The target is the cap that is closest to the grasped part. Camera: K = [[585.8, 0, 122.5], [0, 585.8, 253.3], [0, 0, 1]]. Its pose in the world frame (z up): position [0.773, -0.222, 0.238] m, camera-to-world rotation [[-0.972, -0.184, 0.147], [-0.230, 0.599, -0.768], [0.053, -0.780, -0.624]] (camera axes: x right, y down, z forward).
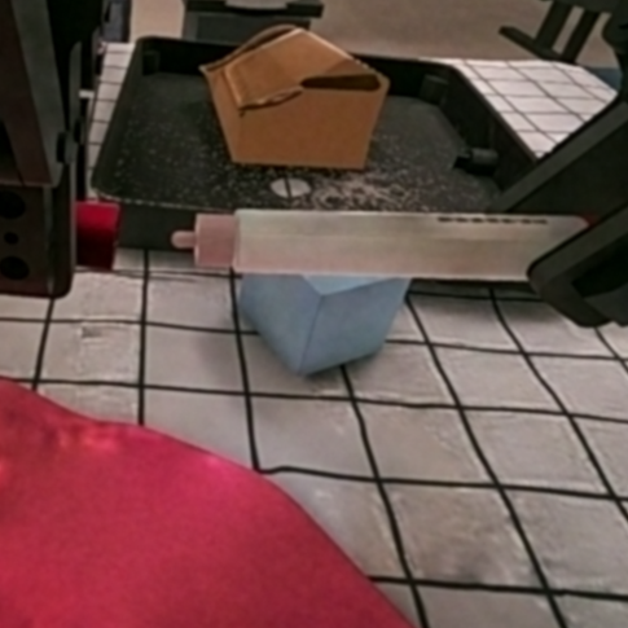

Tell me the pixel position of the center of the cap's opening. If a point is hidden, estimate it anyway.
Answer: [116, 238]
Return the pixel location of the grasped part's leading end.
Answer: [171, 239]
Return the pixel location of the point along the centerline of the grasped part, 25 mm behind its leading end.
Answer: [275, 241]
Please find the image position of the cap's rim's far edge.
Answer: [117, 238]
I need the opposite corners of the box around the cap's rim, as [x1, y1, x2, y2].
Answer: [113, 210, 119, 266]
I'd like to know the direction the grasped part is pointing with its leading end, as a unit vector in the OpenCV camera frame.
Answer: [-1.00, -0.03, 0.07]
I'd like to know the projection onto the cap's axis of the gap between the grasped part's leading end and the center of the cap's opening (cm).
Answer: 1.34
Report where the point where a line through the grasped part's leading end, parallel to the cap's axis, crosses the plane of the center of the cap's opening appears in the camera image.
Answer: [117, 234]
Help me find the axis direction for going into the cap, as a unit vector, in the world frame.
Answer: [0.99, 0.15, 0.00]
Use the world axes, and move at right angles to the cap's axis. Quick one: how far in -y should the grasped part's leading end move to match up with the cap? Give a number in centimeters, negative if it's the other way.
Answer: -0.18
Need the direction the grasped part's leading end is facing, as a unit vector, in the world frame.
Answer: [0.98, 0.16, -0.08]
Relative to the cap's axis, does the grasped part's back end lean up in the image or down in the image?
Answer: Up
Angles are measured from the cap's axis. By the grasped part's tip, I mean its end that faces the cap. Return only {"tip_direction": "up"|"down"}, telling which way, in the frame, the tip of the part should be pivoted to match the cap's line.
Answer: {"tip_direction": "up"}
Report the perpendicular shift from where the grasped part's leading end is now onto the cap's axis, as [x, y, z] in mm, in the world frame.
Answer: [-0.3, 1.8, 0.1]
